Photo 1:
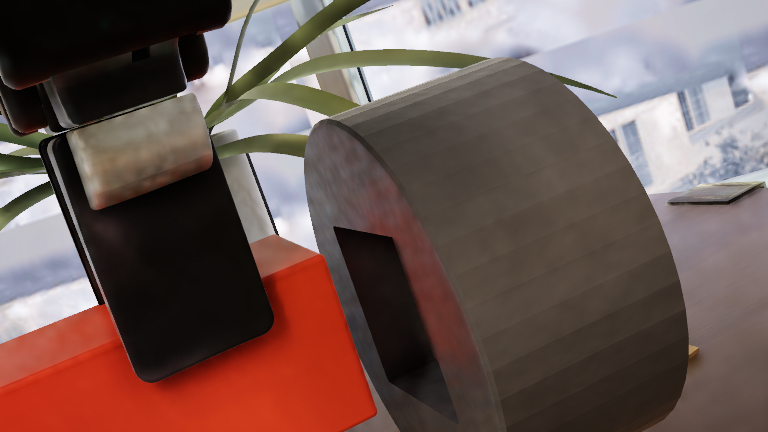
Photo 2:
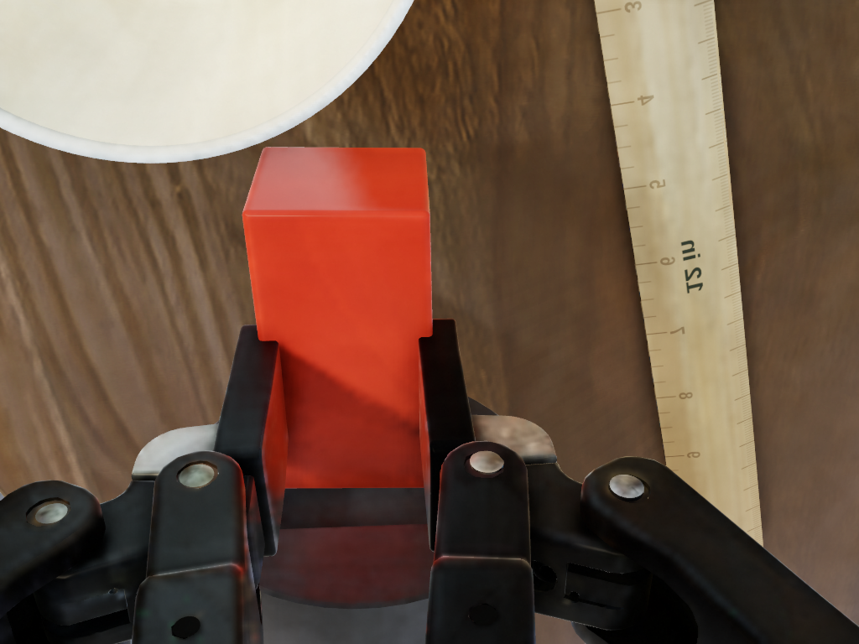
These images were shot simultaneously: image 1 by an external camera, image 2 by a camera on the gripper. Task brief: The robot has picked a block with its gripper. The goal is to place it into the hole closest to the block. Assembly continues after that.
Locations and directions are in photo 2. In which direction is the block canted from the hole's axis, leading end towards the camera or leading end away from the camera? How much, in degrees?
0°

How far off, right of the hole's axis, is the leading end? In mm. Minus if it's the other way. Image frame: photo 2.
0

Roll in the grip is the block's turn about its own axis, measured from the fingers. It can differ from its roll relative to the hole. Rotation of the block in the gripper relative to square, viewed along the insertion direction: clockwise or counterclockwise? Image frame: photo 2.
Clockwise

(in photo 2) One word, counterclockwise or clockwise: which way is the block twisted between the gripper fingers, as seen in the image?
clockwise

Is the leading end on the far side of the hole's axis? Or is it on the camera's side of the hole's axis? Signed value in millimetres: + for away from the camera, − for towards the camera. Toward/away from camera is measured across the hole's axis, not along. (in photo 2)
-5

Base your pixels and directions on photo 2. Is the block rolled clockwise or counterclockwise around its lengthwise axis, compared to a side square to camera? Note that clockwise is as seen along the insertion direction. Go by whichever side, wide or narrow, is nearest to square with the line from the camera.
Clockwise

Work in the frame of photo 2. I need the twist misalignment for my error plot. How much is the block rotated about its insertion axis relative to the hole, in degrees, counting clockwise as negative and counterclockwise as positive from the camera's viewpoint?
-3°

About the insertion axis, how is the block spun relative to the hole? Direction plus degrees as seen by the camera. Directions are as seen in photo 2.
CW 3°
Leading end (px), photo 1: (324, 317)
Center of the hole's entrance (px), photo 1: (391, 317)
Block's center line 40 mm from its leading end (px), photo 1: (100, 415)
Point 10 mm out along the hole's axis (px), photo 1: (341, 340)
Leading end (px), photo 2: (359, 442)
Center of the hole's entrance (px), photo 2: (360, 471)
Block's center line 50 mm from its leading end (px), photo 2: (353, 212)
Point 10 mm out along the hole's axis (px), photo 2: (360, 432)
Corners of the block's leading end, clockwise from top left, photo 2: (291, 400), (431, 400), (435, 489), (276, 490)
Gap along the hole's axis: 11 mm
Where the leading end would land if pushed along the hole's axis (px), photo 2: (359, 486)
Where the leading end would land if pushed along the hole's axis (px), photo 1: (382, 292)
